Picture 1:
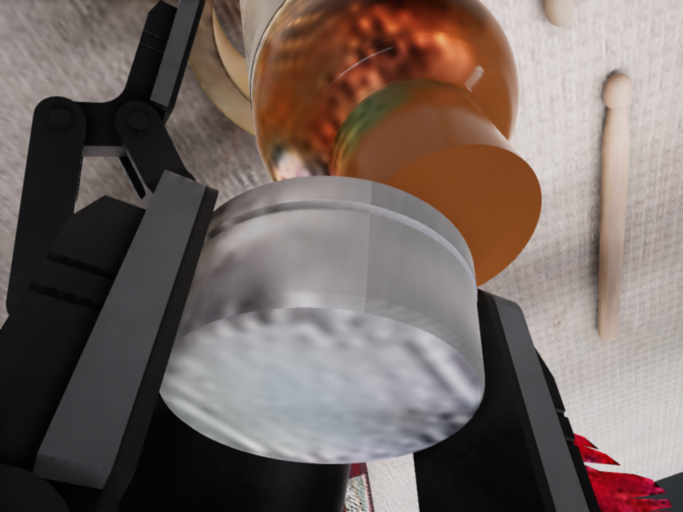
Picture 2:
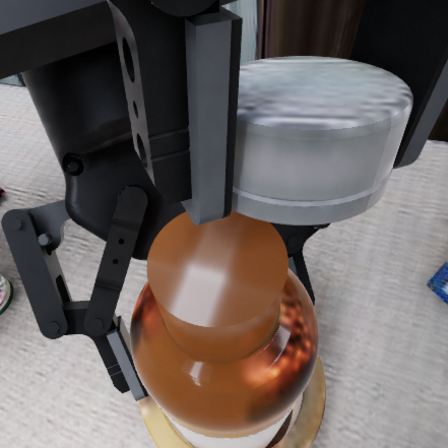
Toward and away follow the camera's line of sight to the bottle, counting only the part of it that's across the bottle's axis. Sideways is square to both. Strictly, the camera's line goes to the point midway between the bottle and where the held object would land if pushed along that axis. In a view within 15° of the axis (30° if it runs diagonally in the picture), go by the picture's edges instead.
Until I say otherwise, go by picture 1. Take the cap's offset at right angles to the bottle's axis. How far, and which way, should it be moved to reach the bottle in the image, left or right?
20.6 mm right

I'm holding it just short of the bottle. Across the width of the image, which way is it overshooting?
To the left.

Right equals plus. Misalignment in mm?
-20.6 mm

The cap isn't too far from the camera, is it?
No, it isn't.

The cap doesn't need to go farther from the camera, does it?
Yes, it does.

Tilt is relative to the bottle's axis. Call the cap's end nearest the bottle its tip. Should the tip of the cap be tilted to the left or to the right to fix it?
The tip should be tilted to the left.
